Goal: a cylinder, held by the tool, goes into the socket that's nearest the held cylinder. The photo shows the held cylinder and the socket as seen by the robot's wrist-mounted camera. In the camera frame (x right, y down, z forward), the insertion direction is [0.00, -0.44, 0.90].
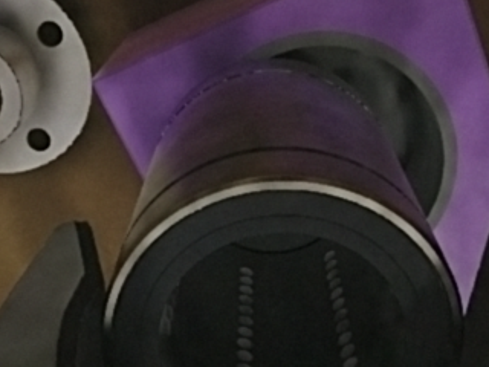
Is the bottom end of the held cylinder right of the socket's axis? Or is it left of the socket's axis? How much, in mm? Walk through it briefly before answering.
Leading end at (272, 175), socket at (321, 169)
Gap along the axis ≈ 2.2 mm
Pushed straight in, it lands at (272, 172)
Its miss has a component of 48.9 px left
Scale that way ≈ 4.55 px/mm
Offset = 48.9 / 4.55 = 10.7 mm
Answer: left, 10.7 mm
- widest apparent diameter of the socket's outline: 246 px
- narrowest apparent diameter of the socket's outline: 230 px
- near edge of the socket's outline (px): (311, 46)
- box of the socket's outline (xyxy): [199, 46, 444, 277]
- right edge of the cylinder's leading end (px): (390, 163)
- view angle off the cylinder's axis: 20 deg
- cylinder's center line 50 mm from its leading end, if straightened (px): (274, 282)
